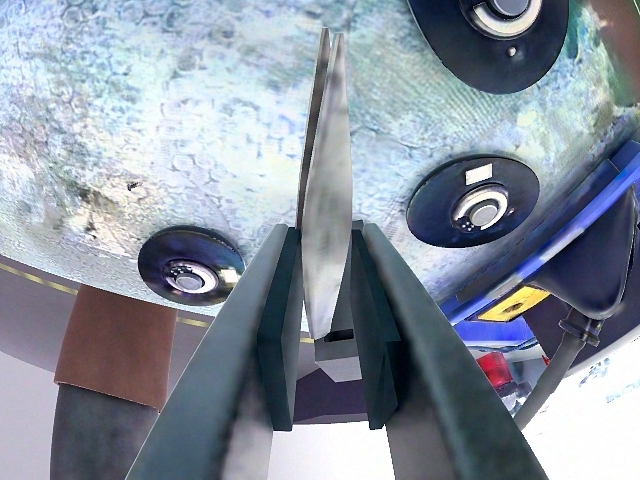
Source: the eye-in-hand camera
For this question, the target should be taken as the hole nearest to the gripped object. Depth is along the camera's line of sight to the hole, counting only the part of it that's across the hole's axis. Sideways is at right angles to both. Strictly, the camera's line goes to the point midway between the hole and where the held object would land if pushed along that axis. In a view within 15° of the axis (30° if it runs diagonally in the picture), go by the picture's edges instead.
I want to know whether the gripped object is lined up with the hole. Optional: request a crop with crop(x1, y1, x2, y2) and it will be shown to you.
crop(270, 290, 380, 400)
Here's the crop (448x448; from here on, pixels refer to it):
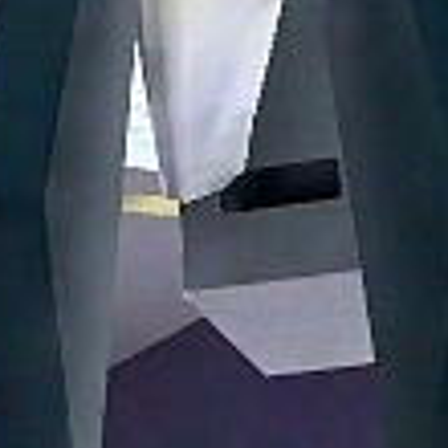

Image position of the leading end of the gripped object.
[202, 185]

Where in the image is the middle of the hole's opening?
[279, 185]

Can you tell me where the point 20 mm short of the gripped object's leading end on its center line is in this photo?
[205, 117]

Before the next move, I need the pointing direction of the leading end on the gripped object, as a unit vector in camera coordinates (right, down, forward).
[-0.02, 0.62, 0.78]

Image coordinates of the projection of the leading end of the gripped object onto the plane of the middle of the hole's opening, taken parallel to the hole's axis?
[207, 193]

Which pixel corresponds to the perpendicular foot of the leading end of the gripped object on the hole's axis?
[275, 178]

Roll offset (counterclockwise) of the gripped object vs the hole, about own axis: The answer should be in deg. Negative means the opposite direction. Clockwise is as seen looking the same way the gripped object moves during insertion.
20.1

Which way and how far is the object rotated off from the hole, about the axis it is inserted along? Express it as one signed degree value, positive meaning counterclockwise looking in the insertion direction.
+20.1°

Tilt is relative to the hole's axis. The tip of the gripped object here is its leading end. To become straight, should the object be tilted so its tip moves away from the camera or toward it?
It should be tilted so its tip moves toward the camera.
